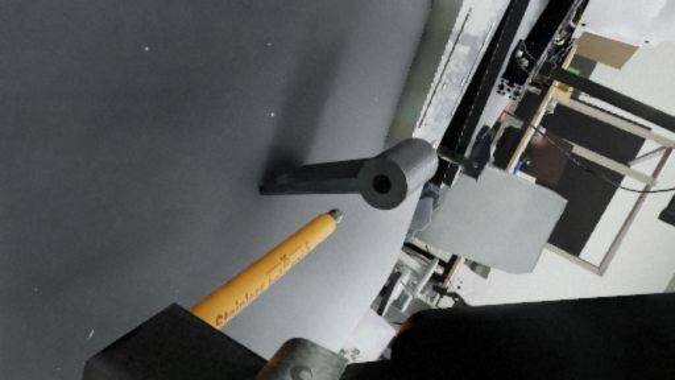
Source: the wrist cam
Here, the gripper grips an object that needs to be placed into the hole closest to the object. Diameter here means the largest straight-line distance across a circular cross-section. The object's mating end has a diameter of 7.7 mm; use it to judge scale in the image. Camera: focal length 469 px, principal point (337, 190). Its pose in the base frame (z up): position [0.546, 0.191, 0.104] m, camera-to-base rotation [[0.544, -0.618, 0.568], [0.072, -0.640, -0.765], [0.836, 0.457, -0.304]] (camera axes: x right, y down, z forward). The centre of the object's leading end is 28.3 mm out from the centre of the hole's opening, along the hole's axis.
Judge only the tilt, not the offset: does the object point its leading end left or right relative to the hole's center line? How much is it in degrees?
6.3° left

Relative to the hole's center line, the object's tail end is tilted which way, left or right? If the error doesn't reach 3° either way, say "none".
right

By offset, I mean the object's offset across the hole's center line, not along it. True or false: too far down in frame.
True

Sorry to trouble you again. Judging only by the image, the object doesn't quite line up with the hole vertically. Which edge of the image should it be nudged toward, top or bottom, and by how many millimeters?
Top, 5.2 mm

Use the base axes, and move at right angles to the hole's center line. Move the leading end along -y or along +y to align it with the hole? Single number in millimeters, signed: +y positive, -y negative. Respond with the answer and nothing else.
6.4

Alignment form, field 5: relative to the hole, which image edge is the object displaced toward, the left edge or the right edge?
Left edge

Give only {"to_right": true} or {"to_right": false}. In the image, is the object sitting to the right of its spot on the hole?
{"to_right": false}

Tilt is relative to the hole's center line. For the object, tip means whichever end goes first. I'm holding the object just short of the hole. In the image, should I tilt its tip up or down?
Up

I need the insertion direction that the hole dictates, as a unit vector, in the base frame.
[0.90, -0.43, 0.00]

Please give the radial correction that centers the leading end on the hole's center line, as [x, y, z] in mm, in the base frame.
[3.1, 6.4, 4.6]

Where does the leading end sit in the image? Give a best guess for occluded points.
(337, 214)

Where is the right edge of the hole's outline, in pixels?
(391, 185)

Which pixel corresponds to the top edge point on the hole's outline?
(382, 174)

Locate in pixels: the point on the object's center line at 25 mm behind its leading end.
(310, 235)

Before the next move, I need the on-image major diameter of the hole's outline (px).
20

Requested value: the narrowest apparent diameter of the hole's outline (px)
18

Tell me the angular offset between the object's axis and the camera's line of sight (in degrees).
27.2

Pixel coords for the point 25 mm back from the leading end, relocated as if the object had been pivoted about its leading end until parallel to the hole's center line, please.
(303, 237)

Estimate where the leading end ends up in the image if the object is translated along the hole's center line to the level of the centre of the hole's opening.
(367, 193)
